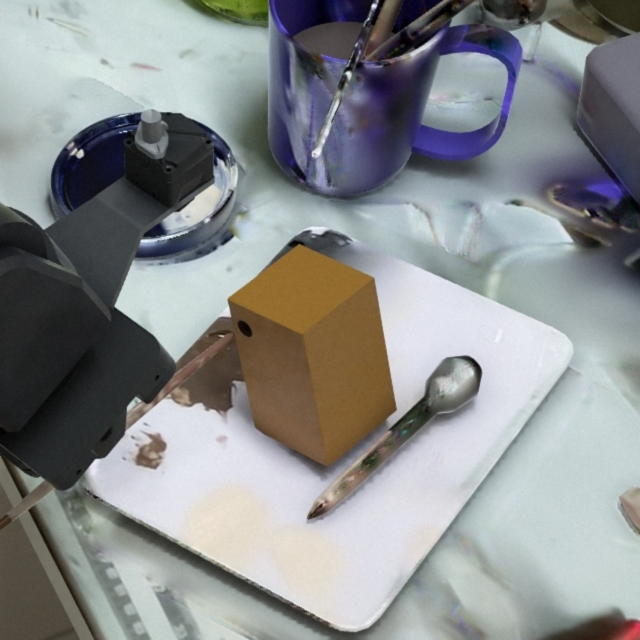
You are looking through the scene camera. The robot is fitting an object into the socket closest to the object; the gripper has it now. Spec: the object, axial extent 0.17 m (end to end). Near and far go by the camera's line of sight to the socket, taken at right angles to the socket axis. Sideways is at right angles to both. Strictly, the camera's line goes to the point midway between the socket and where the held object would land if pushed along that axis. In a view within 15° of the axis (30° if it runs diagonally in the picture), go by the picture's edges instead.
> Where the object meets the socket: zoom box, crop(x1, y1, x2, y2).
crop(170, 300, 270, 400)
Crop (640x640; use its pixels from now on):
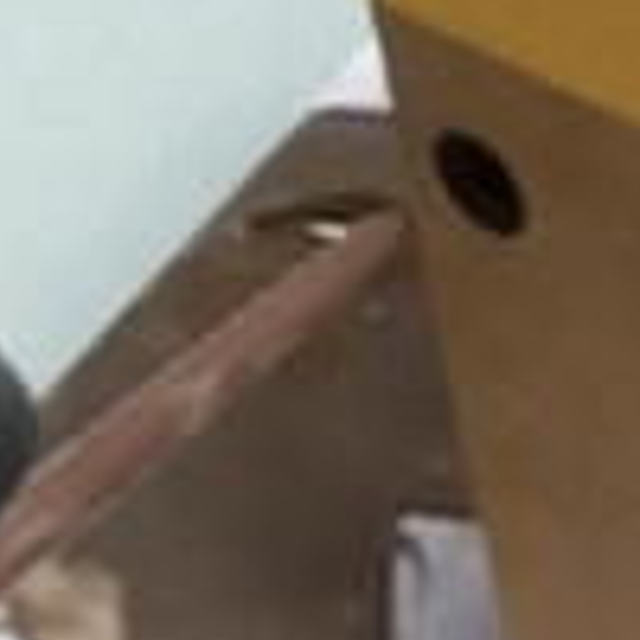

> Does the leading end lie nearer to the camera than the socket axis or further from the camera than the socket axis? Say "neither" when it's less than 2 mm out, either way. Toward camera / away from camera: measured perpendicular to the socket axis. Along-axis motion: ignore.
Further

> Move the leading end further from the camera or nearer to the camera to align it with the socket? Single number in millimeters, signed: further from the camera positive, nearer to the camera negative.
-4.9

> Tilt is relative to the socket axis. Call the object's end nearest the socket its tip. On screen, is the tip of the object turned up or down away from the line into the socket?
up
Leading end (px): (398, 220)
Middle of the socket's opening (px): (479, 183)
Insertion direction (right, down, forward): [0.68, -0.53, 0.51]
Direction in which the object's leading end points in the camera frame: [0.68, -0.57, 0.47]
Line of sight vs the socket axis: 60 degrees
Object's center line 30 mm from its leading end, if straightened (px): (77, 466)
